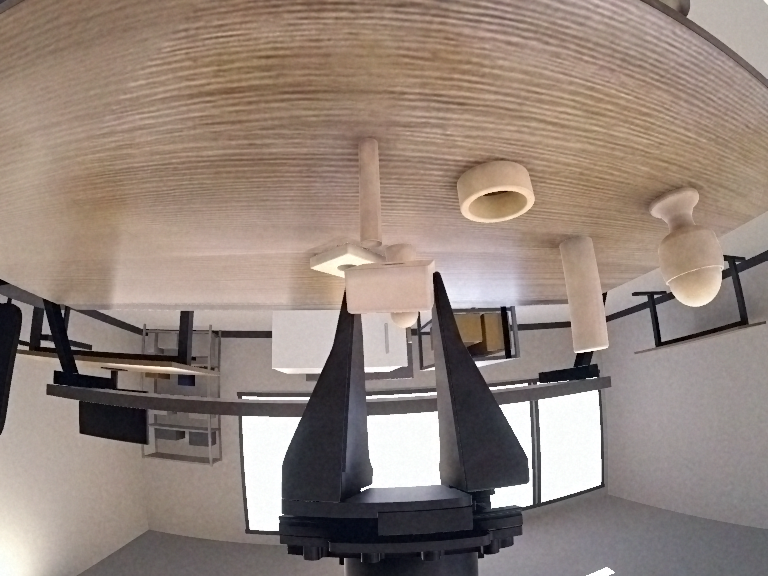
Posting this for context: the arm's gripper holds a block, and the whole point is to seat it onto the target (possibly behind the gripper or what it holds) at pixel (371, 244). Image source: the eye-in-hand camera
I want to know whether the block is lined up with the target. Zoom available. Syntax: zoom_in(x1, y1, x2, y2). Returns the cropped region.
zoom_in(330, 210, 460, 340)
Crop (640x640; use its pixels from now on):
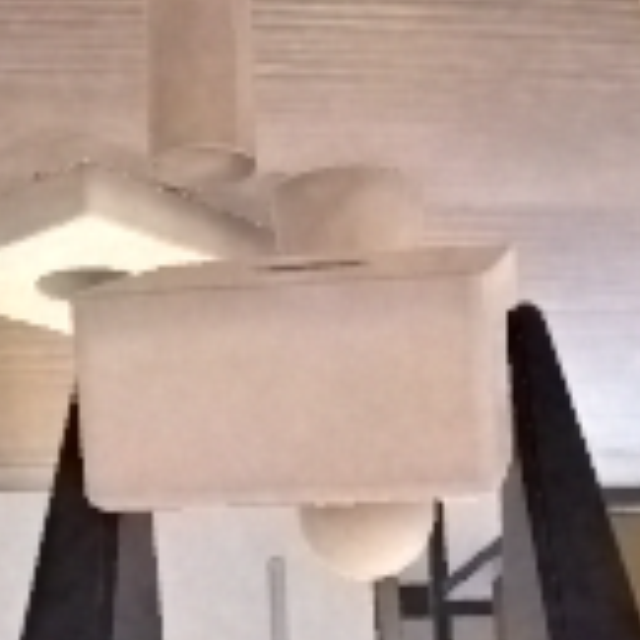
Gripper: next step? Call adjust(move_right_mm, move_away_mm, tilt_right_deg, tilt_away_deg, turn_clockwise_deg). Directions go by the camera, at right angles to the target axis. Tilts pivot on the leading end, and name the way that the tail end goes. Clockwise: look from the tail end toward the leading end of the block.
adjust(-7.7, 2.5, -2, -23, 0)
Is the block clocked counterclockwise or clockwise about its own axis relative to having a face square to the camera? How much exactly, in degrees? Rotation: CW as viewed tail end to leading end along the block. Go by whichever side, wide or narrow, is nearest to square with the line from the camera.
9.9° counterclockwise
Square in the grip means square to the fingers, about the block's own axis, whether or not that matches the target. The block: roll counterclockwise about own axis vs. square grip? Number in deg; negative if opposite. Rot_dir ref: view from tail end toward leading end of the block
8.9
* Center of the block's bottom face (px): [306, 266]
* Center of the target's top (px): [203, 171]
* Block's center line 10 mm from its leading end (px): [316, 396]
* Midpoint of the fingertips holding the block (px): [330, 351]
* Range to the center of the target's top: 14.3 cm
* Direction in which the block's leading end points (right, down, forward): [-0.07, -0.99, -0.13]
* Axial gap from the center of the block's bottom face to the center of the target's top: 9.3 mm
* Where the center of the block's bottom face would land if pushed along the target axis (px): [300, 154]
